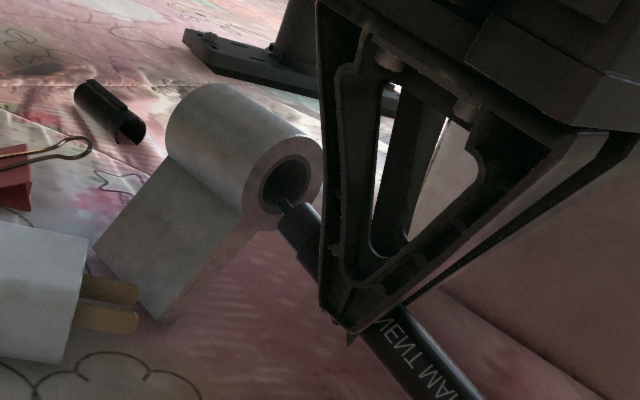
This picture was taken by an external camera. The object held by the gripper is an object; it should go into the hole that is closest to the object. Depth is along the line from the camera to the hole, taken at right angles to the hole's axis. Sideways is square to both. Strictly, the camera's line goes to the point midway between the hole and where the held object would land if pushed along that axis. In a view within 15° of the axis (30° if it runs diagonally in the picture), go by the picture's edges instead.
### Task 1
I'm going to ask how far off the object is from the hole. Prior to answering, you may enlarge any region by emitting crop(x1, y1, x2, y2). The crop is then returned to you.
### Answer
crop(190, 120, 350, 280)
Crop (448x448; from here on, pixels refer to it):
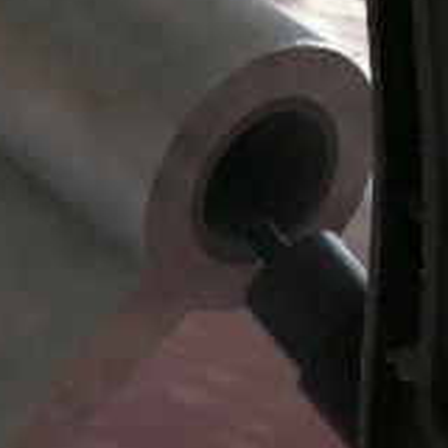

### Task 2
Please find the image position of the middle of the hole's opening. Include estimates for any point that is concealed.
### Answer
(267,182)

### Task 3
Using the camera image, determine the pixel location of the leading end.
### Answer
(248,222)

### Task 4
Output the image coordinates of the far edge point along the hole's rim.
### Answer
(306,212)

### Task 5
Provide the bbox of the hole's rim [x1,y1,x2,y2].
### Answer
[204, 111, 327, 251]

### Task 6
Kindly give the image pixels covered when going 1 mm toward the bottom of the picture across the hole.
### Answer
9.8

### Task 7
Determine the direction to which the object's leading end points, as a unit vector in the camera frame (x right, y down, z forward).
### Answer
[-0.60, -0.68, 0.43]

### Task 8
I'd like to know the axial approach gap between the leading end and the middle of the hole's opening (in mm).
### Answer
2.2

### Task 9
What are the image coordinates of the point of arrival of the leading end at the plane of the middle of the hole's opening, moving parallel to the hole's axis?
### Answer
(235,212)

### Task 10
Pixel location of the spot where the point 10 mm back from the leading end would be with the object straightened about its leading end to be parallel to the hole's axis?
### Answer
(311,269)

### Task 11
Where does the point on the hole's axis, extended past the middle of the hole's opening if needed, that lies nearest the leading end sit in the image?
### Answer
(280,191)

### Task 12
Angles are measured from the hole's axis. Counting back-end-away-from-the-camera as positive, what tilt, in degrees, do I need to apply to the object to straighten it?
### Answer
-11.6 degrees

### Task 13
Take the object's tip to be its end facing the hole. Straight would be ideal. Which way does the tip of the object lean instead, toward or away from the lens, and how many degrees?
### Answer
Toward the lens, 11.6°

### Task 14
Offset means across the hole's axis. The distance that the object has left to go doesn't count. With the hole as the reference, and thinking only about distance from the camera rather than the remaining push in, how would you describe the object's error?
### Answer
Closer to the camera than the target

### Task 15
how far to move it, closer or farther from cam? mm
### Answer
farther, 1.2 mm

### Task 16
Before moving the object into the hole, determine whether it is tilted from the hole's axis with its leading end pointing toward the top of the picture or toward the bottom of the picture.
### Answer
Up

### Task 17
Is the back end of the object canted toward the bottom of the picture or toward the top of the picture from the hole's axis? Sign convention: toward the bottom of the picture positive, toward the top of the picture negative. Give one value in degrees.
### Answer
+11.6
